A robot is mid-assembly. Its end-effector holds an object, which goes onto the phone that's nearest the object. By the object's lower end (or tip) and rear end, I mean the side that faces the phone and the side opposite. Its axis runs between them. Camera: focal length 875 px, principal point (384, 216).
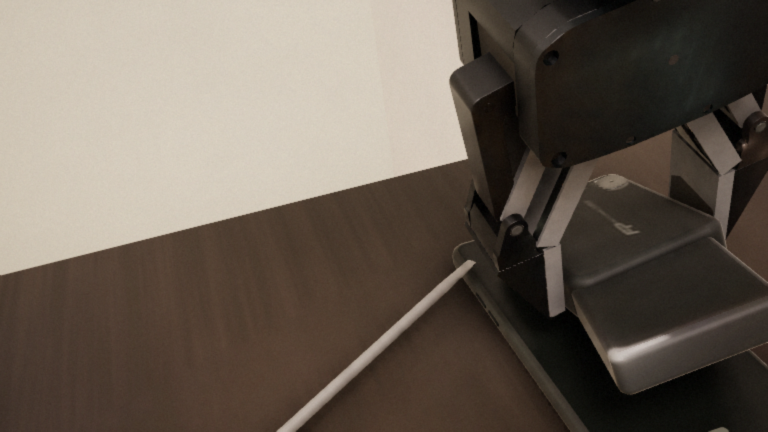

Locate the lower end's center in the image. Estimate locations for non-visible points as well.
(632, 281)

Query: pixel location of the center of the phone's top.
(606, 317)

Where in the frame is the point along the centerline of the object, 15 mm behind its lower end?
(622, 244)

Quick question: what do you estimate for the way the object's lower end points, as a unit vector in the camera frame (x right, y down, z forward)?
[0.33, 0.89, 0.32]

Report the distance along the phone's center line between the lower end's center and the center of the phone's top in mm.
19 mm

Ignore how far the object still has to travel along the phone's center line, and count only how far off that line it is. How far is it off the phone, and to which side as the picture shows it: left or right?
9 mm to the right

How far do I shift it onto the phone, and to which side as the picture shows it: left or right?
9 mm to the left

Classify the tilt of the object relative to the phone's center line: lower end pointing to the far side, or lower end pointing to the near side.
near side

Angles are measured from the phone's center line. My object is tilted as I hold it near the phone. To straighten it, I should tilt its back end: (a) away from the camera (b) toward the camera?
b

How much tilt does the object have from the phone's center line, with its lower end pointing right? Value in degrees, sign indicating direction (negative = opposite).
+14

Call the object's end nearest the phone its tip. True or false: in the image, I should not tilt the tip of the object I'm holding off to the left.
False

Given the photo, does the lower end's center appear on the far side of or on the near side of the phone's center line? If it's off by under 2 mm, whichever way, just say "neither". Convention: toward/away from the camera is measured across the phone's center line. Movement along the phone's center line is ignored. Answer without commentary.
near side

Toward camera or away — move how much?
3 mm away from the camera.
